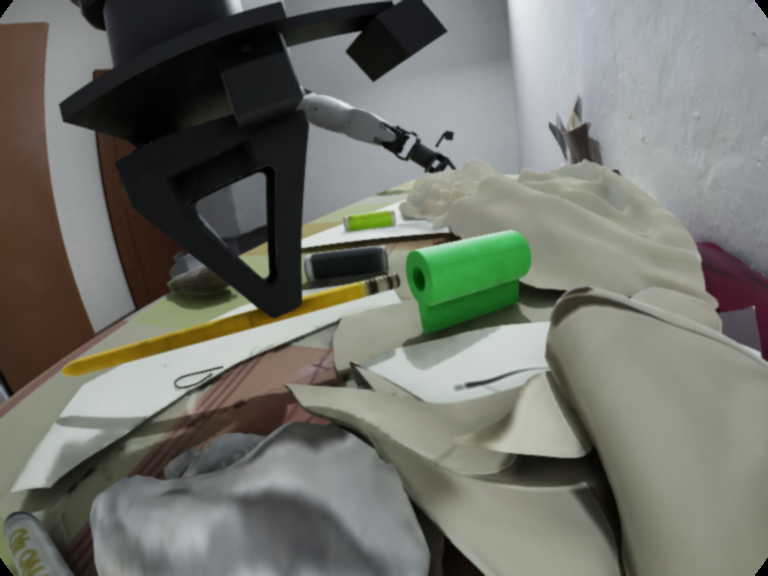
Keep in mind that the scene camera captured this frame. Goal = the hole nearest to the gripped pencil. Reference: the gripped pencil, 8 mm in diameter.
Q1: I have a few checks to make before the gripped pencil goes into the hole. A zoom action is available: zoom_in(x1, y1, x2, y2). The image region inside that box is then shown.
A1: zoom_in(320, 220, 430, 330)
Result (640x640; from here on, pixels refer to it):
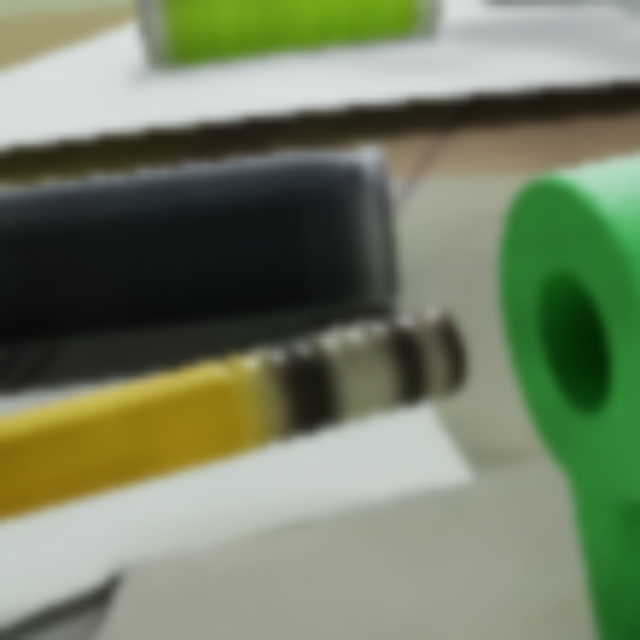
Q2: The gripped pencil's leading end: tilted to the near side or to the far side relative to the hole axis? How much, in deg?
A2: Near side, 1 degree
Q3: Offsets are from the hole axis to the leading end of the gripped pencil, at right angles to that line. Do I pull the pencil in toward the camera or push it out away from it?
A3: Pull it in toward the camera, 4.5 mm.
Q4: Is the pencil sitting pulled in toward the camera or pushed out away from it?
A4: Pushed out away from the camera, 4.5 mm.
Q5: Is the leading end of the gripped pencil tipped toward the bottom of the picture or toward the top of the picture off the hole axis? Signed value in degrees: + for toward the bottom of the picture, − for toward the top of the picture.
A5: -1
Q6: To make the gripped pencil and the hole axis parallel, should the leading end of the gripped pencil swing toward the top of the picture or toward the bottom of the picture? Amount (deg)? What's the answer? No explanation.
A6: Down, 1 degree
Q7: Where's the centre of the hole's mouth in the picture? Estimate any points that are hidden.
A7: (573, 342)
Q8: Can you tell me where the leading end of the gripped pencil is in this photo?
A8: (448, 348)
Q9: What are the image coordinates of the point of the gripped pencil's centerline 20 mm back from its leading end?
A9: (221, 410)
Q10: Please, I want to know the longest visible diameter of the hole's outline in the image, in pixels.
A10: 151 px
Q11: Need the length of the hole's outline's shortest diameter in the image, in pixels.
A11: 64 px
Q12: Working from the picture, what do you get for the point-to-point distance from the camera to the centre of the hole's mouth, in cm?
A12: 15.5 cm
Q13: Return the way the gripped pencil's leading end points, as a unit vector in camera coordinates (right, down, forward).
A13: [0.92, -0.25, 0.31]
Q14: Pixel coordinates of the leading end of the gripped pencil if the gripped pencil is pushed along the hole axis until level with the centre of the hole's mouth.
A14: (546, 324)
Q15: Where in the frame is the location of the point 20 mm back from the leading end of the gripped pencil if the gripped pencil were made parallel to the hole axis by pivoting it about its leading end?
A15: (221, 406)
